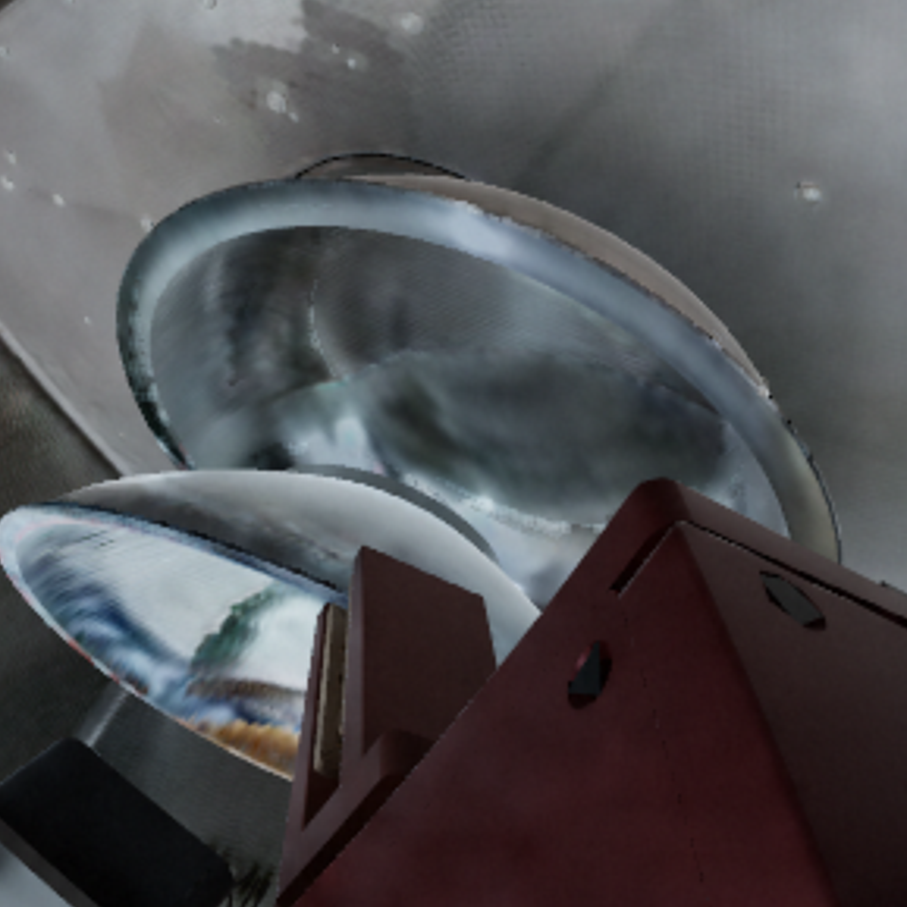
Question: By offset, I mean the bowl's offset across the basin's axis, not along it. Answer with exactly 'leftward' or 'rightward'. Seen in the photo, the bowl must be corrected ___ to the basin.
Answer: rightward
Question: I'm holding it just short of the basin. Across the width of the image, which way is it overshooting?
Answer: To the left.
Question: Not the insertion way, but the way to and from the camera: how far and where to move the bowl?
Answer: 10 mm farther from the camera
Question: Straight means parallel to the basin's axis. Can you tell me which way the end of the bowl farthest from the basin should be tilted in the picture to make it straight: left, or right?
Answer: Left
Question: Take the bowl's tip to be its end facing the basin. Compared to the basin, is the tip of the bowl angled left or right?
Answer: Left.
